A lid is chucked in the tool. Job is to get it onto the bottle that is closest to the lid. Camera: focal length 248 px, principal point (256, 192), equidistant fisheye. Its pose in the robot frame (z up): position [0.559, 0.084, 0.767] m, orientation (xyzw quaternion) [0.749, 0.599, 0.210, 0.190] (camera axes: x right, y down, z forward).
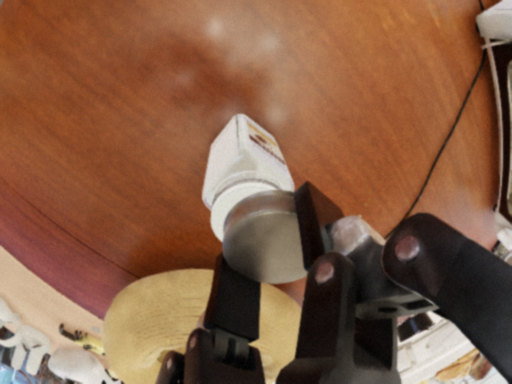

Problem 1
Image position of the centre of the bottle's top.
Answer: (251, 222)

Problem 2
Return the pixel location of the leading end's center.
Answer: (275, 232)

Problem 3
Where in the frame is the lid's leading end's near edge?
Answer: (269, 189)

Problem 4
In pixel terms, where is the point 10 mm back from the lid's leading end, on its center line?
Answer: (276, 249)

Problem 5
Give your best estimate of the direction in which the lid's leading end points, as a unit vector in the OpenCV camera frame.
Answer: [0.03, -0.55, 0.84]

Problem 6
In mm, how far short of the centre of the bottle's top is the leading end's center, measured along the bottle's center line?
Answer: 14 mm

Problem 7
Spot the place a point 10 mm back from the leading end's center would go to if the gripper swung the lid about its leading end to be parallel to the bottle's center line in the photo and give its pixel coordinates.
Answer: (279, 249)

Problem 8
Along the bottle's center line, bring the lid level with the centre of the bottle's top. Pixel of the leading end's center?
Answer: (270, 212)

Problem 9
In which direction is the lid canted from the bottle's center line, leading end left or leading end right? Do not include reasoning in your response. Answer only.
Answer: Right

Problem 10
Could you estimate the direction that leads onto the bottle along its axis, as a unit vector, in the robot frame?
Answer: [0.00, 0.00, -1.00]

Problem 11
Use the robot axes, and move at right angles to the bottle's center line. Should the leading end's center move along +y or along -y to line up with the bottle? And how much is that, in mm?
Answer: 10 mm -y

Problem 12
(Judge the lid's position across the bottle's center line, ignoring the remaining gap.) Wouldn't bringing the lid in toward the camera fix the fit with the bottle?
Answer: No

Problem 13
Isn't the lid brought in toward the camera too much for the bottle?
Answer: Yes

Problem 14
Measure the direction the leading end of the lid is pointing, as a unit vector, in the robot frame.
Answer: [0.01, 0.12, -0.99]

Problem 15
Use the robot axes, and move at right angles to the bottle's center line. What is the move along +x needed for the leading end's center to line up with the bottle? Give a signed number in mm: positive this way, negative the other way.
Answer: 4
